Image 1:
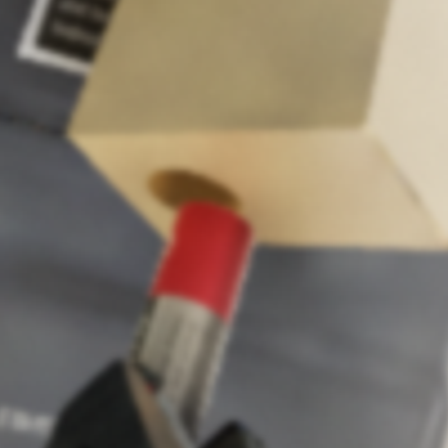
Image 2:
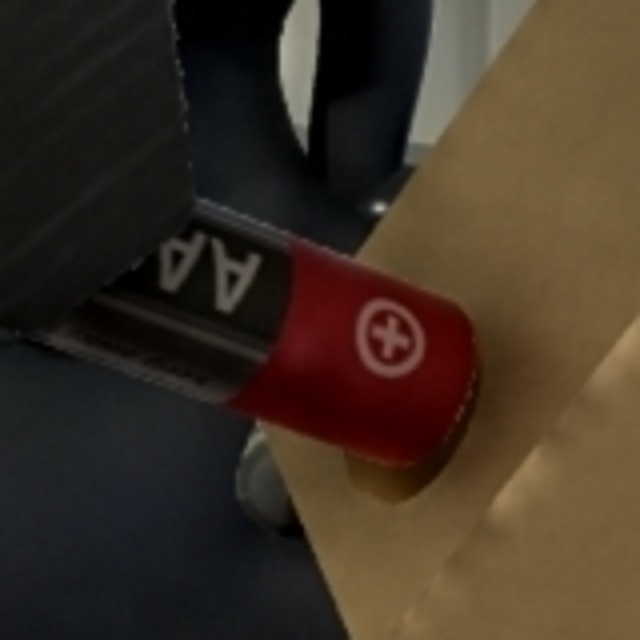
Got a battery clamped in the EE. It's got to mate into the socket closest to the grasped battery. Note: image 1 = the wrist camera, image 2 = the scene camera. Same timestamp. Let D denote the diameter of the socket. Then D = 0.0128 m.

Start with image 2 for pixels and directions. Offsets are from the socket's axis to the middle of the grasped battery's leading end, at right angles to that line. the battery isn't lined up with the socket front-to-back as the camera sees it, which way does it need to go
back, away from the camera

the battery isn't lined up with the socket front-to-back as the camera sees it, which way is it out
forward, toward the camera

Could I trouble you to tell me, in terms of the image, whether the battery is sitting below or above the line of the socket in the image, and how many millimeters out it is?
Above, 1.3 mm

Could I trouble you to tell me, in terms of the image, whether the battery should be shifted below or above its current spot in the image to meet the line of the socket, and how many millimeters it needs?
Below, 1.3 mm
